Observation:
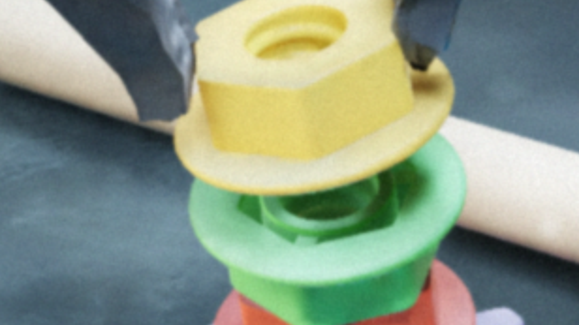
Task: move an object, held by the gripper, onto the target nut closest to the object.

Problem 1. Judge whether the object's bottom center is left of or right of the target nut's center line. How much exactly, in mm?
0.3 mm left
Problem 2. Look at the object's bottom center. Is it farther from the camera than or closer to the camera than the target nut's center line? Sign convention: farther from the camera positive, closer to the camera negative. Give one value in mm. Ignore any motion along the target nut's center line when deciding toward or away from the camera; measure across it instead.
-0.3
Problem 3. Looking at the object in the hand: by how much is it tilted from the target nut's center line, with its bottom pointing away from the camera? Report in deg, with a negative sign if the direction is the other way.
-7
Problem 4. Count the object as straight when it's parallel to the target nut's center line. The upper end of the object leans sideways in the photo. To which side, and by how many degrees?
Left, 5°
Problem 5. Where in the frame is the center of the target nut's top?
[326, 185]
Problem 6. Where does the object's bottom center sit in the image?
[315, 119]
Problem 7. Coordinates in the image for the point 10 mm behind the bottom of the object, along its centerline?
[298, 48]
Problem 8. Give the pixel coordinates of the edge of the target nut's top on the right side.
[466, 167]
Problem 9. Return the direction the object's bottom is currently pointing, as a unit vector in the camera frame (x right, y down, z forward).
[0.18, 0.83, 0.52]
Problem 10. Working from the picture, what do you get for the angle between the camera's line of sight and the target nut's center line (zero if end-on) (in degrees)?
51
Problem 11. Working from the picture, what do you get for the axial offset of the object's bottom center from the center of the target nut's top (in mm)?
10.8
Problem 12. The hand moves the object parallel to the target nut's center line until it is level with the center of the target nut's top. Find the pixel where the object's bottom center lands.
[324, 187]
